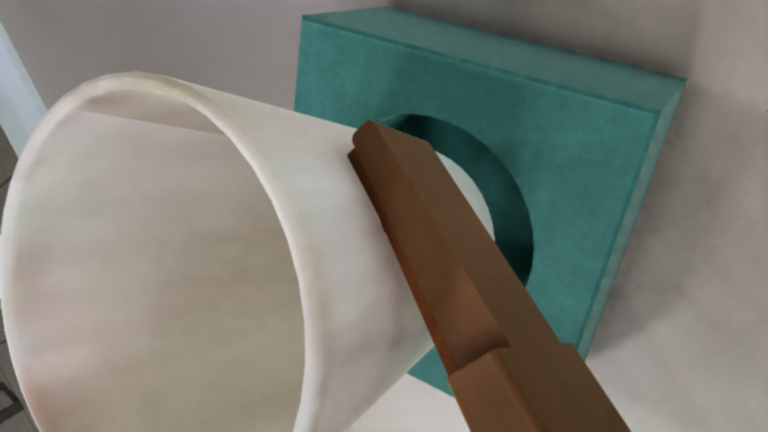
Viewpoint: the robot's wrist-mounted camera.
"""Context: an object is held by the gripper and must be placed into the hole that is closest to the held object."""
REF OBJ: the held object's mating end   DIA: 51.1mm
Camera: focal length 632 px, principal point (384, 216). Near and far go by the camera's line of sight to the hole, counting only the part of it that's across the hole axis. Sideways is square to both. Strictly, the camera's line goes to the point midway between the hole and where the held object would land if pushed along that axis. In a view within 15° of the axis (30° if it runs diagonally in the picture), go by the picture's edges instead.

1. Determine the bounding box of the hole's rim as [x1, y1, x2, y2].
[322, 114, 533, 336]
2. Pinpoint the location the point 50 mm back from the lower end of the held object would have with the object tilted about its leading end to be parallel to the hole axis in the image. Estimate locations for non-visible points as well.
(265, 343)
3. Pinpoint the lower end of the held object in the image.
(406, 240)
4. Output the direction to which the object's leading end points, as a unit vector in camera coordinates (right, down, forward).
[0.51, -0.09, 0.86]
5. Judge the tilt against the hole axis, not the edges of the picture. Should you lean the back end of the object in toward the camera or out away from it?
away
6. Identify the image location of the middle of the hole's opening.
(418, 231)
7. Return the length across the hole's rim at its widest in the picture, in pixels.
237 px
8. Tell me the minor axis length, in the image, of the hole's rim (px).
194 px
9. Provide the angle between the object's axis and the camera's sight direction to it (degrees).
29°
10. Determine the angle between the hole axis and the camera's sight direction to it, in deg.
35°
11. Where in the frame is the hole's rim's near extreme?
(506, 166)
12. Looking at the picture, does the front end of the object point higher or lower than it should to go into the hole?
lower
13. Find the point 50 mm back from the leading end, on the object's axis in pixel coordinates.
(262, 276)
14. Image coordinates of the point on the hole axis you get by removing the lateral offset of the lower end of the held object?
(406, 239)
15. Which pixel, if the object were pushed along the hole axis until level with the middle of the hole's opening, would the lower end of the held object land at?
(418, 231)
